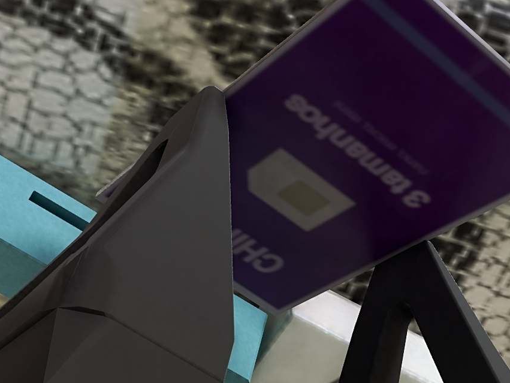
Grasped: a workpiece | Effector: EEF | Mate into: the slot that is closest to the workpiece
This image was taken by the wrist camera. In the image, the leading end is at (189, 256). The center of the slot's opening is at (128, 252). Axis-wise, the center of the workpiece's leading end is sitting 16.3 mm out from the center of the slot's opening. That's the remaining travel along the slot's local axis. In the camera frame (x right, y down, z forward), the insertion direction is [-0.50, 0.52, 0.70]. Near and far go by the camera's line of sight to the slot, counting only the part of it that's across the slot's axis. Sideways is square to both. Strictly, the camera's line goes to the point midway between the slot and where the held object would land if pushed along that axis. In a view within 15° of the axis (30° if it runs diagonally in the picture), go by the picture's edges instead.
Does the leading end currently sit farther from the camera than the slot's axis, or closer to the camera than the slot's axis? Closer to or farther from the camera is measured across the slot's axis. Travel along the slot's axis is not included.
farther

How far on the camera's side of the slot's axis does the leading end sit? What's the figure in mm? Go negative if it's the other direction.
-1.8

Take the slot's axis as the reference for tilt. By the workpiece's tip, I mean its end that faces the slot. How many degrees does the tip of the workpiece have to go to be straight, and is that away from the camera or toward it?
7°, away from the camera

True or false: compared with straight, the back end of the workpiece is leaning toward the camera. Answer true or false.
false

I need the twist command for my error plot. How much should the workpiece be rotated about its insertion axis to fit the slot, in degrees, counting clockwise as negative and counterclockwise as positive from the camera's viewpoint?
-3°
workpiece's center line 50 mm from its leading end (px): (334, 166)
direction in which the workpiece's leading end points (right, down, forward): [-0.61, 0.49, 0.62]
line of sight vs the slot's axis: 34°
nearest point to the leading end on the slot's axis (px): (156, 226)
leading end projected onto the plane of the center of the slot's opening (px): (160, 281)
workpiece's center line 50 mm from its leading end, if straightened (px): (307, 161)
